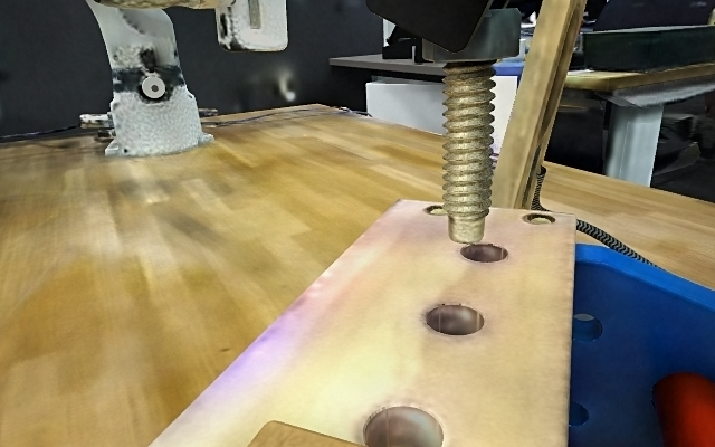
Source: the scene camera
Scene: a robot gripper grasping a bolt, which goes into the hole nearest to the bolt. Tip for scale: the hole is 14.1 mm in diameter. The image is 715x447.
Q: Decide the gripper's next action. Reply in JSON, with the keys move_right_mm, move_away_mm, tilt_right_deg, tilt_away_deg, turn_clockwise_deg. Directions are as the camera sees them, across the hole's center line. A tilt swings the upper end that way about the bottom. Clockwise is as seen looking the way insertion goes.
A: {"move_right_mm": -2.1, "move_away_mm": -5.4, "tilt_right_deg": 1, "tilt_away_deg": 0, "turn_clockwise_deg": 0}
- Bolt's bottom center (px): (465, 237)
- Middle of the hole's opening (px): (454, 318)
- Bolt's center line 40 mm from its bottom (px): (469, 66)
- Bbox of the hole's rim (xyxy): [426, 303, 484, 334]
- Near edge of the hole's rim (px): (454, 334)
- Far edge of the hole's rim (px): (455, 303)
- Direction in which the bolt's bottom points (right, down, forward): [0.06, 0.93, 0.37]

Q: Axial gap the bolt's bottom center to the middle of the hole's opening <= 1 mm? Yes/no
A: No
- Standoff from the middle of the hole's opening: 19 mm
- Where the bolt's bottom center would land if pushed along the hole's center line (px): (463, 307)
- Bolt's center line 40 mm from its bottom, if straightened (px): (471, 65)
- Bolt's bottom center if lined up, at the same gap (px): (456, 246)
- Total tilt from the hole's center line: 1°
